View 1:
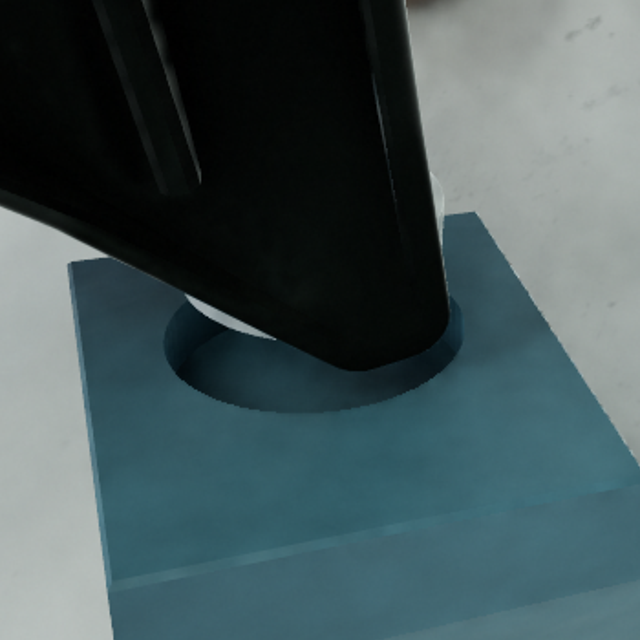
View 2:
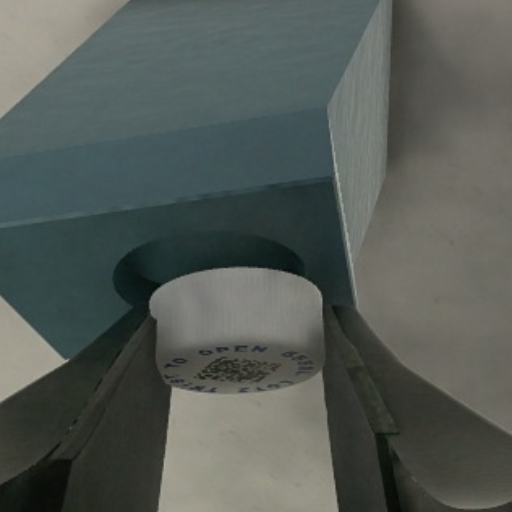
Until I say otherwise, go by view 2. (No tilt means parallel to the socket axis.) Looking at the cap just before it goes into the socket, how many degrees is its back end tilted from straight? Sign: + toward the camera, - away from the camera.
-4°
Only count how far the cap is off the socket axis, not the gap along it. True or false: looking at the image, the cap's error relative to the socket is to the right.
True
